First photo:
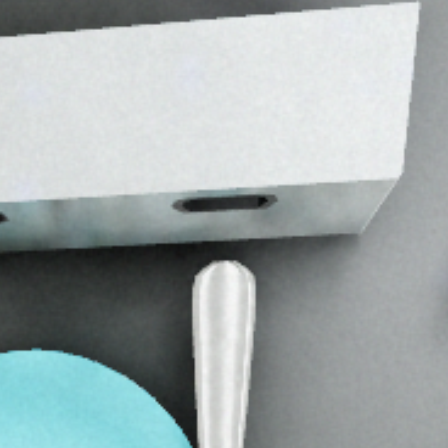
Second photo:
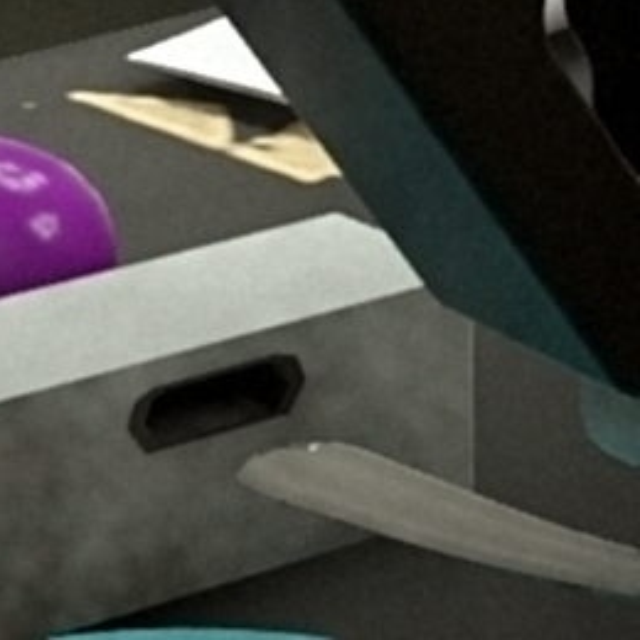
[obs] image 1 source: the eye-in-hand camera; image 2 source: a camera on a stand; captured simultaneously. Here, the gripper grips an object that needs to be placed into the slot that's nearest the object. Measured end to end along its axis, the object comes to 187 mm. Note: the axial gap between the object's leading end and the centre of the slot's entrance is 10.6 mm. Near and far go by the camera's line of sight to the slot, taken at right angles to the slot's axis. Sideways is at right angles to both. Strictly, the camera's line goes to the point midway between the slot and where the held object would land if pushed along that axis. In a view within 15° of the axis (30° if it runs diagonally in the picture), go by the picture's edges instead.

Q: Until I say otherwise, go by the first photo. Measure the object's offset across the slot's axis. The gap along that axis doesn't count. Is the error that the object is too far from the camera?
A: Yes
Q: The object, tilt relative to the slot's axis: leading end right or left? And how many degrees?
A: Right, 1°
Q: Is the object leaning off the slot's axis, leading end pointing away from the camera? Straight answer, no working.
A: Yes
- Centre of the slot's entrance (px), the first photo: (224, 203)
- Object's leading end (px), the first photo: (224, 262)
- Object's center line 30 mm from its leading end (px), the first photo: (222, 394)
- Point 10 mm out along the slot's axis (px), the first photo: (224, 255)
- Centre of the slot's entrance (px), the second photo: (217, 402)
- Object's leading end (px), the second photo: (274, 456)
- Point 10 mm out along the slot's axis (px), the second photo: (269, 428)
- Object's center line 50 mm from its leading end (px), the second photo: (561, 568)
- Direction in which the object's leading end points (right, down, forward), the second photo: [-0.47, -0.15, 0.87]
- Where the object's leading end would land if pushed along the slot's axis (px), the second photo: (218, 428)
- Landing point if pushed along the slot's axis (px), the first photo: (224, 209)
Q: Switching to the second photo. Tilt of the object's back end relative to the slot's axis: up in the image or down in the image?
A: Up
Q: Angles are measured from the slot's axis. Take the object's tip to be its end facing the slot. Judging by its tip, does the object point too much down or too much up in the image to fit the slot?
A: down
